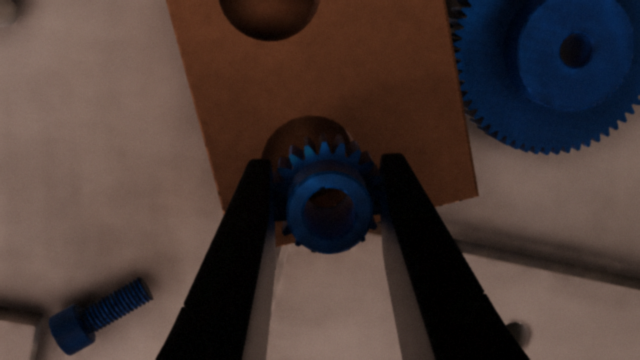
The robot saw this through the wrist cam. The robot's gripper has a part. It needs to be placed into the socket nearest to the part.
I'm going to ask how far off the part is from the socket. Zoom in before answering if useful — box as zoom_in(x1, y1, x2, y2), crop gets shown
zoom_in(180, 20, 420, 260)
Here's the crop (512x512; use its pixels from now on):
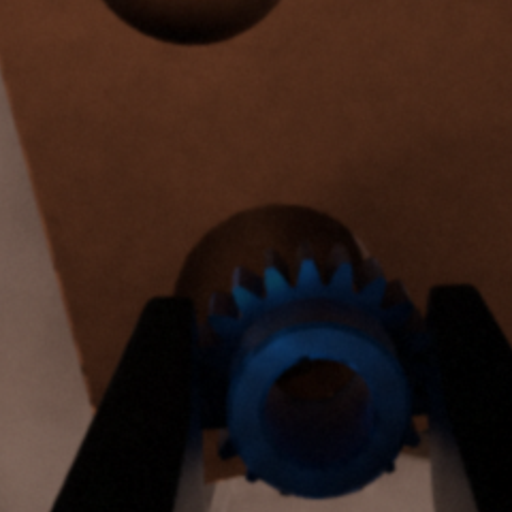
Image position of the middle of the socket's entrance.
(278, 308)
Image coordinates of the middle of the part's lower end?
(311, 353)
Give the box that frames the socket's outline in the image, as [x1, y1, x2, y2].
[172, 204, 383, 409]
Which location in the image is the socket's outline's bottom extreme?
(278, 410)
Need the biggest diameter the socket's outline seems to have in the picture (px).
213 px
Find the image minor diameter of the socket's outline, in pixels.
203 px
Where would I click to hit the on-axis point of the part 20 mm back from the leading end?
(318, 411)
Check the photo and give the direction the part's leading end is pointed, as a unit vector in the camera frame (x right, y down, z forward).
[-0.02, -0.23, 0.97]
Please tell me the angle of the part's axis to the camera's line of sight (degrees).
14 degrees
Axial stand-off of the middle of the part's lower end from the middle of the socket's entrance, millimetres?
Hard to tell from nearly end-on: roughly 17 to 36 mm. A side view would settle it.
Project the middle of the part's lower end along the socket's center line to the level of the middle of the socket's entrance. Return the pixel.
(276, 286)
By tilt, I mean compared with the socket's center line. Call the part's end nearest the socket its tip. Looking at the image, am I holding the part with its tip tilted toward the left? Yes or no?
No
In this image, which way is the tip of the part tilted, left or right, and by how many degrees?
Right, 6 degrees
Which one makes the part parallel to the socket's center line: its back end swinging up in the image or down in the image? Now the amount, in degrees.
down, 1 degree
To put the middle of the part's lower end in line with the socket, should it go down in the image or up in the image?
down
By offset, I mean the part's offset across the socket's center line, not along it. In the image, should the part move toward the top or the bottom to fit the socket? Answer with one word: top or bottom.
bottom
